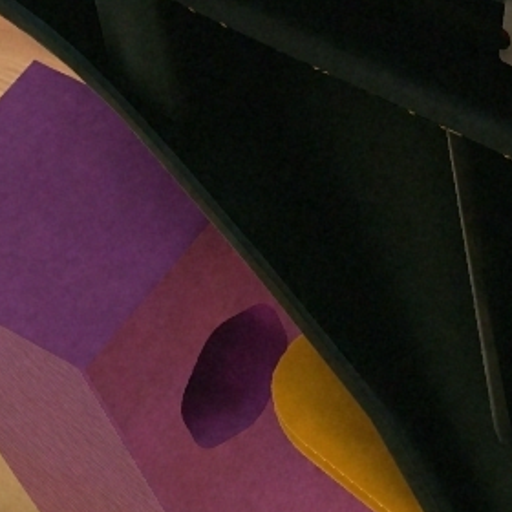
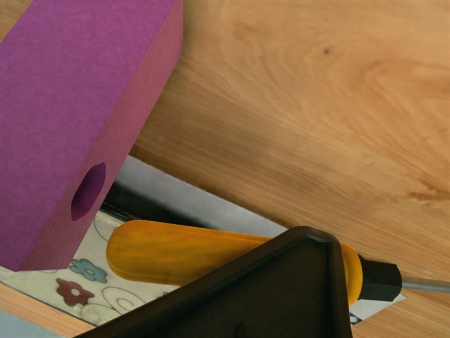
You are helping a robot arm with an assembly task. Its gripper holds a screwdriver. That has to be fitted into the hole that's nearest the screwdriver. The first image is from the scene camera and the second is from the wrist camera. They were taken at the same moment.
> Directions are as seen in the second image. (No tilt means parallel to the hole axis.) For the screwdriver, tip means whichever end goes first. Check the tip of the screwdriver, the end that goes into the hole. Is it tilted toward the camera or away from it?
Toward the camera
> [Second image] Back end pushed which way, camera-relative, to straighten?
Toward the camera.
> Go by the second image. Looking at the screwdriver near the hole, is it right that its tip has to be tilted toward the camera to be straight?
No
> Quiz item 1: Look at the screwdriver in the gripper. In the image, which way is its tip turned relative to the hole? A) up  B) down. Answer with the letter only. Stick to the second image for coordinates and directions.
B
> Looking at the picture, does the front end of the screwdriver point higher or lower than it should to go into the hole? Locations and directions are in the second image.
lower
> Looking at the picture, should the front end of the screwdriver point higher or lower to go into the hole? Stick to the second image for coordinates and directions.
higher
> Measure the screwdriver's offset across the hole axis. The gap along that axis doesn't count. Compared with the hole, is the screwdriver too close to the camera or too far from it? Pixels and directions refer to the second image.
Too close
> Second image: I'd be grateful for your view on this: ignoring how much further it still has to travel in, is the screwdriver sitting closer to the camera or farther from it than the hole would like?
closer
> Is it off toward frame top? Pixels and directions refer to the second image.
No
